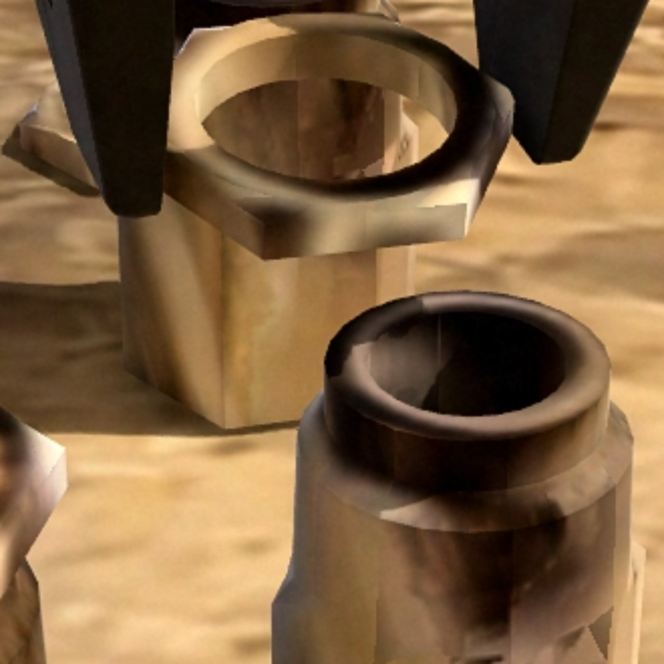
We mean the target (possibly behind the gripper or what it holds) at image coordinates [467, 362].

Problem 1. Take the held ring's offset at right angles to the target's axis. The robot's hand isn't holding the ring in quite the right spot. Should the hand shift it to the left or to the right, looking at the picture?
It should shift it to the right.

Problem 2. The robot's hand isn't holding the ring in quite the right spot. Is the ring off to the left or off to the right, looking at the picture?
It's off to the left.

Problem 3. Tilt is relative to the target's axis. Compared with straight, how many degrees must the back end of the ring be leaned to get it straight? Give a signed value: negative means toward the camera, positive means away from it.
+7°

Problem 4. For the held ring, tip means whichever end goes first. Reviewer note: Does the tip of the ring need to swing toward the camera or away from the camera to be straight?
The tip needs to swing 7° toward the camera.

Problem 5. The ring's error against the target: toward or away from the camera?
Away

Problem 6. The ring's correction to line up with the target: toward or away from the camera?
Toward

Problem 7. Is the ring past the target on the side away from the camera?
Yes

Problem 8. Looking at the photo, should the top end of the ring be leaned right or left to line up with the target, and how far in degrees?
Left, 2°

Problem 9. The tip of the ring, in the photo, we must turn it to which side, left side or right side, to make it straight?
right
